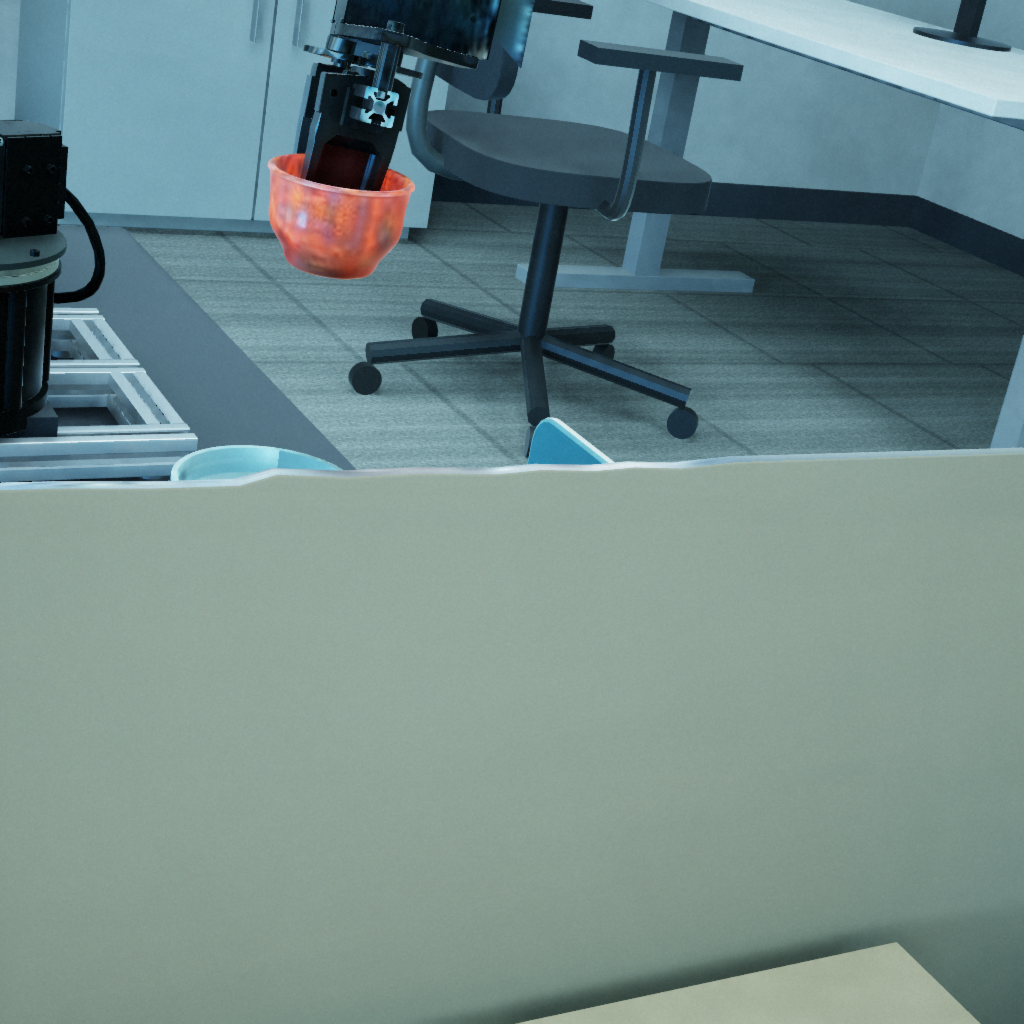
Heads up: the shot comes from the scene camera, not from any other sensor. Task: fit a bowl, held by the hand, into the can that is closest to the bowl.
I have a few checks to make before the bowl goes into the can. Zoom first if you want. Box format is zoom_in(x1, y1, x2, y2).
zoom_in(0, 40, 530, 570)
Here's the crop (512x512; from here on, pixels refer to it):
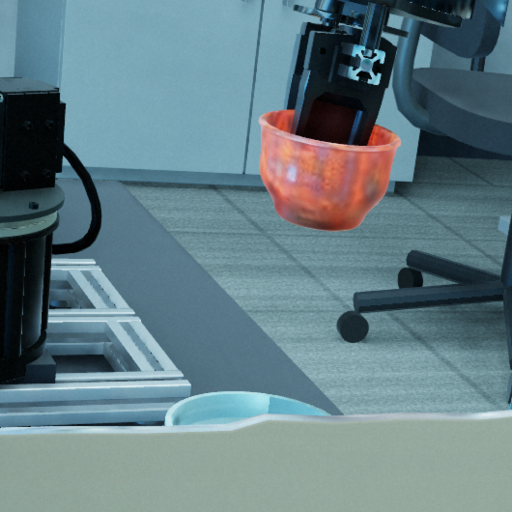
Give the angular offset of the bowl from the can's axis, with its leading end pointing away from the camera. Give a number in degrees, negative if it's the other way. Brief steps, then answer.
If it were straight, the bowl would be seen about 75° from end-on
It's seen about 75° from end-on
Its rear end leans 75 - 75 = 0°
Answer: 0
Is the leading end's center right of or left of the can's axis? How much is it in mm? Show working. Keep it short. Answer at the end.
Leading end at (317, 220), can at (257, 425)
Gap along the axis ≈ 74.9 mm
Pushed straight in, it lands at (291, 423)
Its miss has a component of 33.2 px right
Scale that way ≈ 2.85 px/mm
Offset = 33.2 / 2.85 = 11.6 mm
Answer: right, 11.6 mm
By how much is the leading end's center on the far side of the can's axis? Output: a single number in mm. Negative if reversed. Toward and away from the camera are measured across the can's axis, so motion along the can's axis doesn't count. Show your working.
Leading end at (317, 220), can at (257, 425)
Gap along the axis ≈ 74.9 mm
Pushed straight in, it lands at (291, 423)
Its miss has a component of 6.2 px away from the camera
Scale that way ≈ 1.08 px/mm
Offset = 6.2 / 1.08 = 5.7 mm
Answer: +5.7
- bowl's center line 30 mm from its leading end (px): (329, 133)
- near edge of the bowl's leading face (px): (316, 232)
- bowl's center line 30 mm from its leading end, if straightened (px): (329, 133)
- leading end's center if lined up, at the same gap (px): (282, 220)
